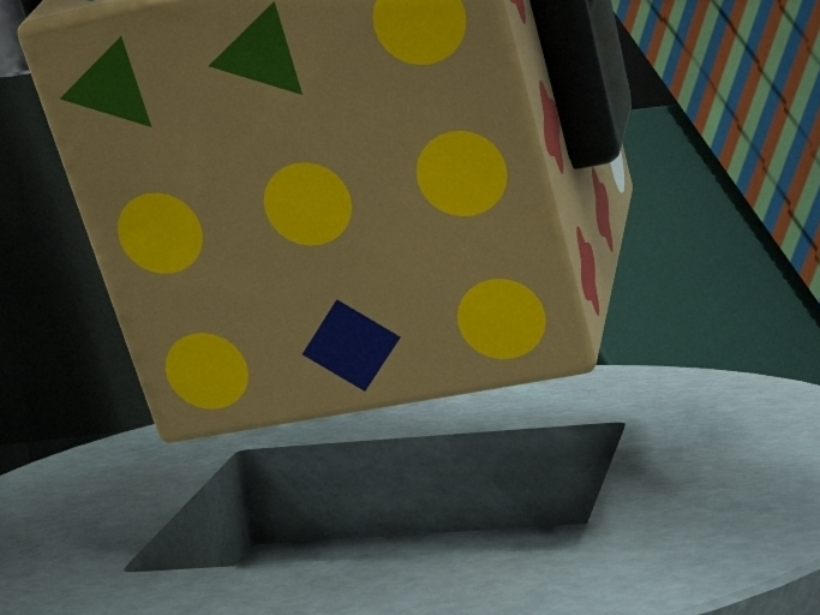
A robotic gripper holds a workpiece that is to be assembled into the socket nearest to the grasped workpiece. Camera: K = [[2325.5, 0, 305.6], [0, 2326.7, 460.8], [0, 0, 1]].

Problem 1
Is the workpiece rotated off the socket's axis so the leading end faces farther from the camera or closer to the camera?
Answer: Farther

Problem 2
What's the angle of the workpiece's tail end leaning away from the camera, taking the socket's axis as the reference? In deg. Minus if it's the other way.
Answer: -11.8

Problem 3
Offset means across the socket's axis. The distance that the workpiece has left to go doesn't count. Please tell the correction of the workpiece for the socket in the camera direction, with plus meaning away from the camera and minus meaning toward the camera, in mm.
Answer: +5 mm

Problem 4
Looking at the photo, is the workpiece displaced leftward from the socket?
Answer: No

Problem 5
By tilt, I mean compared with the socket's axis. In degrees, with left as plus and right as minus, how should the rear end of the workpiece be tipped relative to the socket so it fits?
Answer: -8.5°

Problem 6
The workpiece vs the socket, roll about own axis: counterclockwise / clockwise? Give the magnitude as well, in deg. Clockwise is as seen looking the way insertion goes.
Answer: Clockwise, 1.2°

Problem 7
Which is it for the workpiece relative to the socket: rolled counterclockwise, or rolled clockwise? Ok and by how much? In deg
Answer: Clockwise, 1.2°

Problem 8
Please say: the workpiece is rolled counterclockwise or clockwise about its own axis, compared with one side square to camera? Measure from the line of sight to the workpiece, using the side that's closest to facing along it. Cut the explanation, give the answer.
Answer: Clockwise
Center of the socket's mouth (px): (389, 492)
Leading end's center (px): (409, 314)
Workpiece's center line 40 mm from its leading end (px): (328, 37)
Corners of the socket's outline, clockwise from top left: (237, 450), (627, 421), (578, 545), (119, 573)
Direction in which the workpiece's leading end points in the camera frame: [0.28, 0.86, 0.43]
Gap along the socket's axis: 26 mm
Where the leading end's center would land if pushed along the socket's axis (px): (432, 496)
